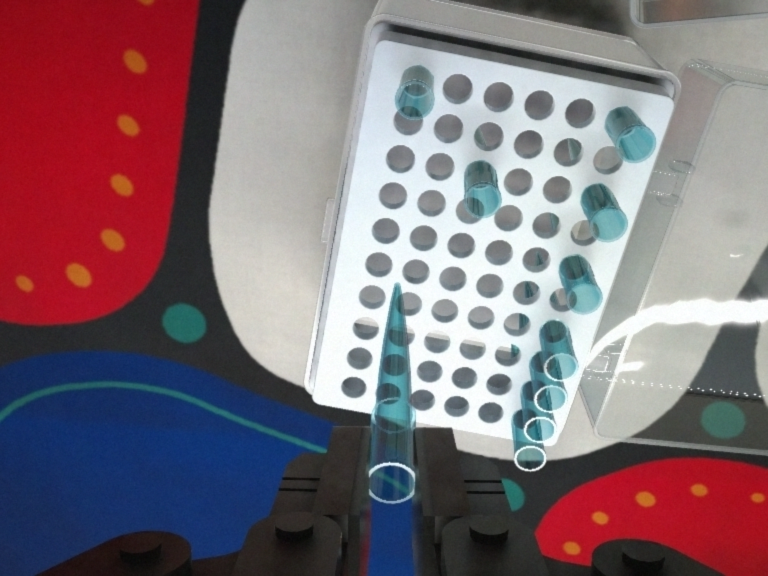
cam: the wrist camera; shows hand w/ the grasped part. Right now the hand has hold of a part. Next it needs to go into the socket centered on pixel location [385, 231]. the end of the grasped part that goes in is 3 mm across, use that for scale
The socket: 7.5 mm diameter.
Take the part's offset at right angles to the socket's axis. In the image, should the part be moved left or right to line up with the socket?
Left
